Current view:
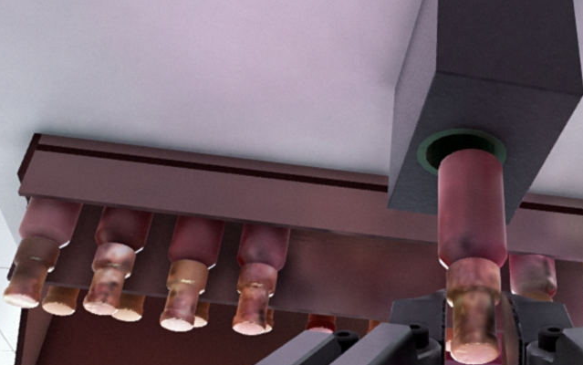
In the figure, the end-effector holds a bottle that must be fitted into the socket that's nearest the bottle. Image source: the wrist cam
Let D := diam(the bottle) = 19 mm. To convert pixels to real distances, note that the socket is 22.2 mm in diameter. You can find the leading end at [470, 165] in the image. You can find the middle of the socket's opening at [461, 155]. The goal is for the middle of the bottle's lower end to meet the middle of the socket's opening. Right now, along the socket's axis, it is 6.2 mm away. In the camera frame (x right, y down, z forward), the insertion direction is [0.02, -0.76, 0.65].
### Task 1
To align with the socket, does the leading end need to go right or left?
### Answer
Left
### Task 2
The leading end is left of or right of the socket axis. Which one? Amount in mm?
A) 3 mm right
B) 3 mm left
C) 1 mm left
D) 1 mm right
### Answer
A
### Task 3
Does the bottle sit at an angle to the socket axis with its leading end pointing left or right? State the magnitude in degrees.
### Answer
Left, 1°
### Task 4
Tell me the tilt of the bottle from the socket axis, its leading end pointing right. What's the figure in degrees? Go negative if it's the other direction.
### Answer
-1
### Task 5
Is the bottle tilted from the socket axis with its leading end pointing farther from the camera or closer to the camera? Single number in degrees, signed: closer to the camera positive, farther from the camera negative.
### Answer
-1
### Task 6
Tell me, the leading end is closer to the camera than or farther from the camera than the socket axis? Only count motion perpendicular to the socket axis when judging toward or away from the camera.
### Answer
Closer
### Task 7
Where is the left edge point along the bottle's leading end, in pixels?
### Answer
[439, 165]
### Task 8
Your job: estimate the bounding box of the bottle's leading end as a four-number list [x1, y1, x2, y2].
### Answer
[439, 146, 501, 182]
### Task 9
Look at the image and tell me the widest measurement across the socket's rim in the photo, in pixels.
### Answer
72 px
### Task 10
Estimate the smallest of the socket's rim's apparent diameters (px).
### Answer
41 px
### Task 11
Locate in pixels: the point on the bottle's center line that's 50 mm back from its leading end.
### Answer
[475, 324]
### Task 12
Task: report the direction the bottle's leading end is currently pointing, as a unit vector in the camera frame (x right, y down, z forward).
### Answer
[-0.01, -0.74, 0.67]
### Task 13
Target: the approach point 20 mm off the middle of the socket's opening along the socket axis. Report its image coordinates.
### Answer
[461, 212]
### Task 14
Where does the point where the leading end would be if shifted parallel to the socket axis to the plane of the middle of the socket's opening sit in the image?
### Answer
[470, 147]
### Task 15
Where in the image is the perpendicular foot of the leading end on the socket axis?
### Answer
[461, 172]
